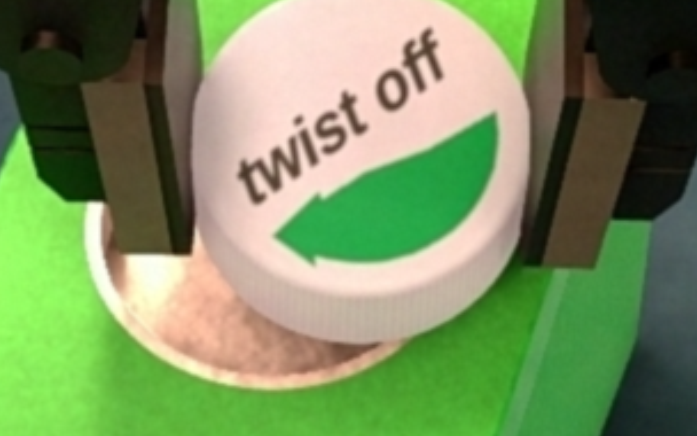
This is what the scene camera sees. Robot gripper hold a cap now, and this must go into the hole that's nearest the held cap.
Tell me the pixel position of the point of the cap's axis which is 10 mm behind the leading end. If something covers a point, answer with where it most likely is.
[360, 143]
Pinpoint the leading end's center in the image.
[359, 183]
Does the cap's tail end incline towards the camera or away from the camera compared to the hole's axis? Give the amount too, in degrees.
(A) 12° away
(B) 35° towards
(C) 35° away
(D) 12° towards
D
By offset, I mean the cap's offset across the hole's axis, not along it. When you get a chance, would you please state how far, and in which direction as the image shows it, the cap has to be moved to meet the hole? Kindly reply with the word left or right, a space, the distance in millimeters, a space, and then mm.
left 8.3 mm
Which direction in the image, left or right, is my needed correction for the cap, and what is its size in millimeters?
Left, 8.3 mm
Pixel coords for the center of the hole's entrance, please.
[273, 224]
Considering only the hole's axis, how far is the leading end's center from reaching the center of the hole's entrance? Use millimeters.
4.9 mm
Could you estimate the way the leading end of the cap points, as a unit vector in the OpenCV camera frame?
[0.00, 0.29, 0.96]
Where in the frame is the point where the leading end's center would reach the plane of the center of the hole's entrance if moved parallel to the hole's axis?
[357, 211]
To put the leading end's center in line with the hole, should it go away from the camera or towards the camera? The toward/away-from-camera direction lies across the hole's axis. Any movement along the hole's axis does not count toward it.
Towards
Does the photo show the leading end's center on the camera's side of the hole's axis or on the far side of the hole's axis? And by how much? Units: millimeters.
1.7 mm to the far side
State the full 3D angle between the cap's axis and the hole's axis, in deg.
12
